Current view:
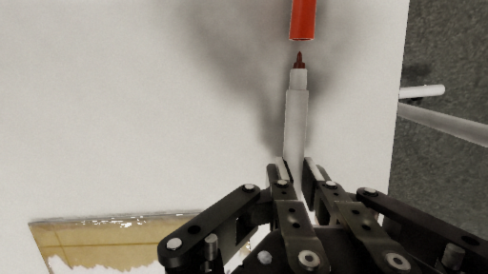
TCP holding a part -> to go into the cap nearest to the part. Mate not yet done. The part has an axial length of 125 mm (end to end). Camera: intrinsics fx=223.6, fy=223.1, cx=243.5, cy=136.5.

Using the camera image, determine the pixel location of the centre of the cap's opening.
(301, 39)

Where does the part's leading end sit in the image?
(299, 50)

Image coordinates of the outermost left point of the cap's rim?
(291, 39)

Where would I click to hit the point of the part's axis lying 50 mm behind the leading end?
(295, 124)

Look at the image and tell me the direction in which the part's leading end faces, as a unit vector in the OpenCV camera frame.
[0.02, -0.99, -0.17]

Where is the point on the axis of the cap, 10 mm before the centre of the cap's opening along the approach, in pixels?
(299, 55)

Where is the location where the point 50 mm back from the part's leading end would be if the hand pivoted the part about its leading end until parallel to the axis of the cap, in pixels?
(293, 122)

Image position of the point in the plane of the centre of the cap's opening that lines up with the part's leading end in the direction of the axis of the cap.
(300, 39)

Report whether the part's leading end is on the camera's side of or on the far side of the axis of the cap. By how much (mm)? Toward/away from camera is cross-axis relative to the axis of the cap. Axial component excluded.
Hard to tell from this view: somewhere between 18.0 mm to the camera's side and 8.0 mm to the far side. A closer look or another angle would help.

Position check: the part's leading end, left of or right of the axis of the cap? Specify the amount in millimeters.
Left, 0.3 mm

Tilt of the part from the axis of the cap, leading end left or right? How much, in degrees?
Left, 1°

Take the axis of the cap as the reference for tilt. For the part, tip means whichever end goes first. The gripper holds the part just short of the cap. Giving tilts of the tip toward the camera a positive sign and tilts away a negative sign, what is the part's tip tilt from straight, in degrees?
-8°
